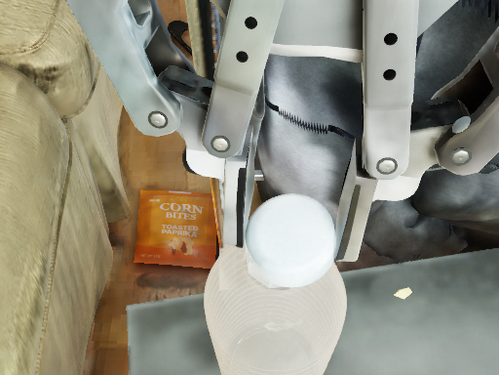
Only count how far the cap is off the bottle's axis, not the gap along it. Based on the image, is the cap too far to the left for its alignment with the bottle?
No
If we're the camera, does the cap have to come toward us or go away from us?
away from us
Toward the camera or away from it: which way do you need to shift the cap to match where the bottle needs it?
Away
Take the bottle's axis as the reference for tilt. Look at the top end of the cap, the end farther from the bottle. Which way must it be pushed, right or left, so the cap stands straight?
Right
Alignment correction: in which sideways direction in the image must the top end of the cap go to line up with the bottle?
Right
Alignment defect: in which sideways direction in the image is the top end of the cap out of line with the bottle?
Left
